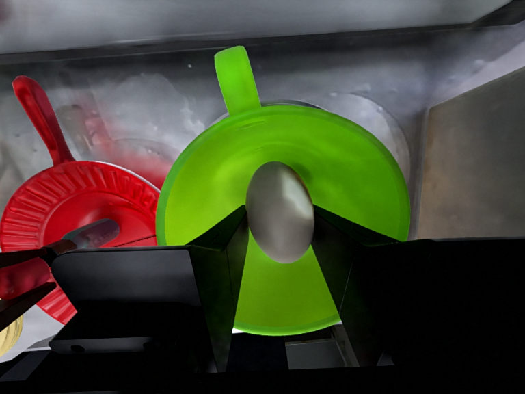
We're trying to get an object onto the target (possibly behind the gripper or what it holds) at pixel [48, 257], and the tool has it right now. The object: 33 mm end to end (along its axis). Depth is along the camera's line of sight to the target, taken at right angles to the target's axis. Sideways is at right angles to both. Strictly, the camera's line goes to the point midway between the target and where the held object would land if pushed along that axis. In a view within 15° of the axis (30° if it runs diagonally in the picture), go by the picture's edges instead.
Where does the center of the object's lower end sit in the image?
(39, 269)

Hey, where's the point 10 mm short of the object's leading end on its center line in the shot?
(17, 278)

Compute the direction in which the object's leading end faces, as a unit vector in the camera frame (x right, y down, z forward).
[0.18, -0.15, 0.97]

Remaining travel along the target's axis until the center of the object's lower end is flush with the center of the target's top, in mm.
6 mm

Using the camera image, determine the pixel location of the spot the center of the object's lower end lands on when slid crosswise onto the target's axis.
(38, 262)

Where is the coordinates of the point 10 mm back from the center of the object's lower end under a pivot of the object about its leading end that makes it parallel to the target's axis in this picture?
(20, 278)

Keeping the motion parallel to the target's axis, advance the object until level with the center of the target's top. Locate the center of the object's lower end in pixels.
(49, 264)

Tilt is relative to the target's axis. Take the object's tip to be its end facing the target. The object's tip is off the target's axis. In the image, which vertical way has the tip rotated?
Down

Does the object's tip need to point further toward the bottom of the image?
No

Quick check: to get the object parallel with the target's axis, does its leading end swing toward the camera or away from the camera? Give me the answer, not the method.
Away

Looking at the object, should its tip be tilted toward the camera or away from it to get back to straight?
away

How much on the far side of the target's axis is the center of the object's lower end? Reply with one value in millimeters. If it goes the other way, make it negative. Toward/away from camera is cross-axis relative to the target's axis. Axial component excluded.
3

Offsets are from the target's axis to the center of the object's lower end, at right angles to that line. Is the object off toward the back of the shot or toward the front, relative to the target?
Toward the back
